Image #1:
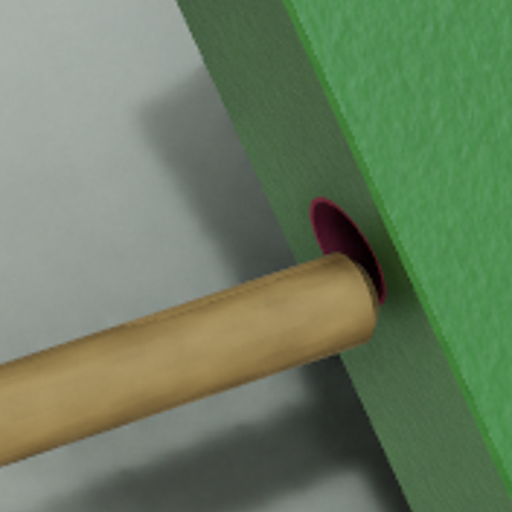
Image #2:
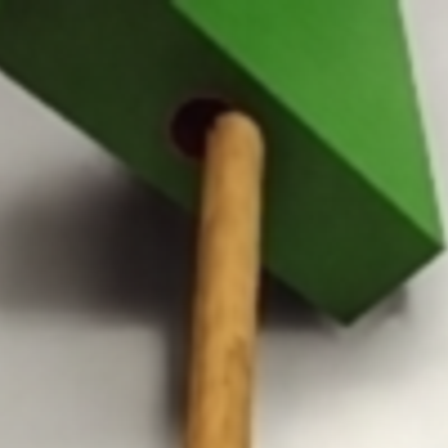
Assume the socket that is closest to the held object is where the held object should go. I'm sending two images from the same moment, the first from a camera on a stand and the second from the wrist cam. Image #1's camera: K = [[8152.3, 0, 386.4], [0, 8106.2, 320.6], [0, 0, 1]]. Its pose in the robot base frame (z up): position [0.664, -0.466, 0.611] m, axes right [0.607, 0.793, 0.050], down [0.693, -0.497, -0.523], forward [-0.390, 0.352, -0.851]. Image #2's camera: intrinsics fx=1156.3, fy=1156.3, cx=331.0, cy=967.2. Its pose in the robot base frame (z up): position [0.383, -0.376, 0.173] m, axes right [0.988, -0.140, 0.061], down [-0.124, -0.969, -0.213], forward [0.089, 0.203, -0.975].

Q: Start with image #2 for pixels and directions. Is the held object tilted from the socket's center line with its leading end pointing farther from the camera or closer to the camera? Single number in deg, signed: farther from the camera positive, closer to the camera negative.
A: 10.5
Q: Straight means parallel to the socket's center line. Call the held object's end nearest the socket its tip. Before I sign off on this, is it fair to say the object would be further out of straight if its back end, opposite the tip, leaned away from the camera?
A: No
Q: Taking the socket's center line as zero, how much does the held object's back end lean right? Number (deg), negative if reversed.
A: -7.7
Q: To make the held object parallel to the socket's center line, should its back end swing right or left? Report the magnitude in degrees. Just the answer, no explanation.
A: 7.7° right
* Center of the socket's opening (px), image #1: [347, 251]
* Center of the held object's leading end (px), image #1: [361, 294]
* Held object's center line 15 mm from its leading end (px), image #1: [204, 347]
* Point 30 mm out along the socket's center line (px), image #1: [55, 432]
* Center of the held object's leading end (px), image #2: [234, 137]
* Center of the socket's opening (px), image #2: [205, 129]
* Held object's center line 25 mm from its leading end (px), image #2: [227, 262]
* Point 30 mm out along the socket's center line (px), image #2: [231, 313]
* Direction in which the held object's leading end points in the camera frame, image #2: [0.00, -0.93, 0.37]
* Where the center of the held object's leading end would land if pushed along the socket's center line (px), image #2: [233, 128]
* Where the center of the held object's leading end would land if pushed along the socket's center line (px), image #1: [376, 285]
